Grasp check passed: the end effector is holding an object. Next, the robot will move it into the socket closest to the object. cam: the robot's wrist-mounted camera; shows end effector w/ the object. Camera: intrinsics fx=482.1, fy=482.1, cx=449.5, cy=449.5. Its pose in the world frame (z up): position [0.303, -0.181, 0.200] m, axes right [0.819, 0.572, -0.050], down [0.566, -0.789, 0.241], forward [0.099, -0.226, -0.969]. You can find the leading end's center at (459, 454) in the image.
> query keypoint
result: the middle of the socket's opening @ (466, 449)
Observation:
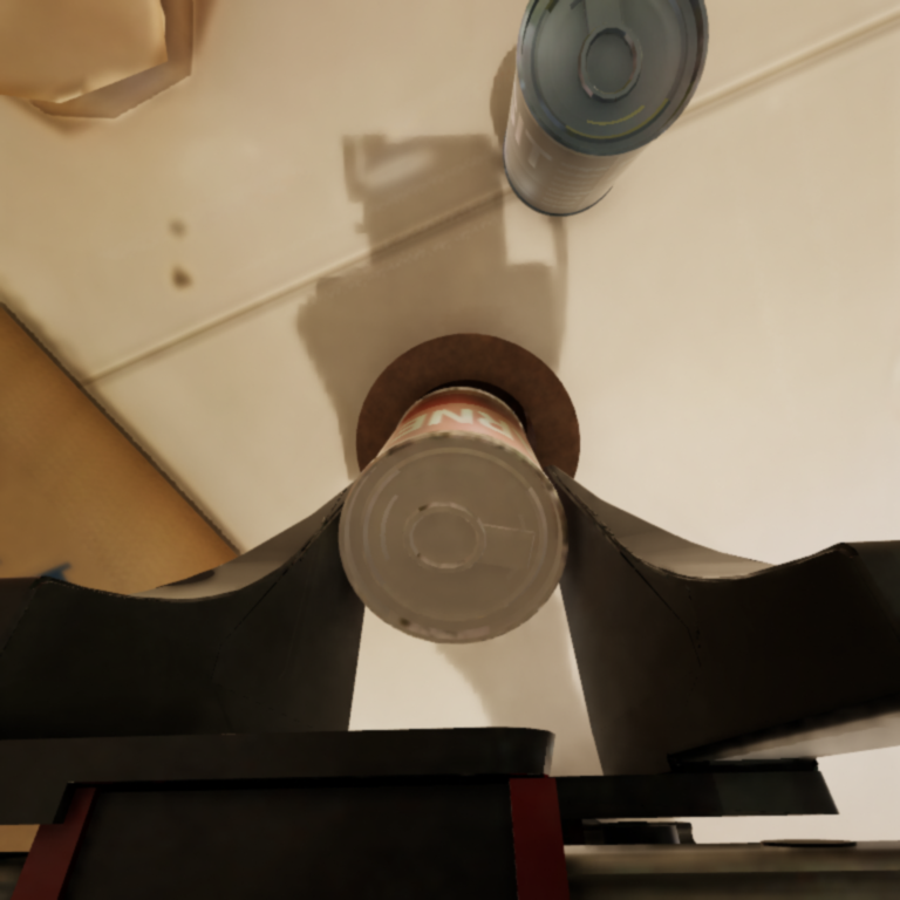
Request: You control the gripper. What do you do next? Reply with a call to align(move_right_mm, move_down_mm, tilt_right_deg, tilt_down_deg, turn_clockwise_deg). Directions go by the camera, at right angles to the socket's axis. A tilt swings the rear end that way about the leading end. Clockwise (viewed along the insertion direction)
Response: align(2.6, 0.1, -1, 0, 0)
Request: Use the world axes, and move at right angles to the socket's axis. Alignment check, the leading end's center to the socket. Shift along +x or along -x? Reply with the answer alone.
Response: +x
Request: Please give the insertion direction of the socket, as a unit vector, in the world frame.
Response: [0.00, 0.00, -1.00]
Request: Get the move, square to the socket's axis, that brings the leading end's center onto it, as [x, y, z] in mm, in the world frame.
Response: [2.2, 1.4, 0.0]
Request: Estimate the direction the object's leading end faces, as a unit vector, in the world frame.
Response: [-0.01, 0.00, -1.00]
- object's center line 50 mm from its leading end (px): (456, 498)
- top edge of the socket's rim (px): (467, 379)
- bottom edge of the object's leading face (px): (459, 518)
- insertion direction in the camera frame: [0.05, -0.24, 0.97]
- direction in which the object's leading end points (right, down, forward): [0.04, -0.25, 0.97]
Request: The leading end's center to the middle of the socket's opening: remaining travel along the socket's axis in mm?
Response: Unclear when looking along the axis: probably 5 to 26 mm. A side view would help.
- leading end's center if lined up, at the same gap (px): (466, 455)
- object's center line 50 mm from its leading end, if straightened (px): (454, 497)
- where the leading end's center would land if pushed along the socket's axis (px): (460, 448)
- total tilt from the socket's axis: 1°
